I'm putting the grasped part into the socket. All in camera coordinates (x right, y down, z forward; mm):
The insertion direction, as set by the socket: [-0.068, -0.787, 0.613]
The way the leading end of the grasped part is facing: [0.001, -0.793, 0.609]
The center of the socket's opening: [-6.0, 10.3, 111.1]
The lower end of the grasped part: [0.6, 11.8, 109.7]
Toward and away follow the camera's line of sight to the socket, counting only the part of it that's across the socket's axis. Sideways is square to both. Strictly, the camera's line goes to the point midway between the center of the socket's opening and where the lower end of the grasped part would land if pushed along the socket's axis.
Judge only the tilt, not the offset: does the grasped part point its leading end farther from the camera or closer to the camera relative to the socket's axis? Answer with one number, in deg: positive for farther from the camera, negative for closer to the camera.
0
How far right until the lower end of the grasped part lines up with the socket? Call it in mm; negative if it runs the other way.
-6.4
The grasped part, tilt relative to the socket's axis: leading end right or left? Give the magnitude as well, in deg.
4° right
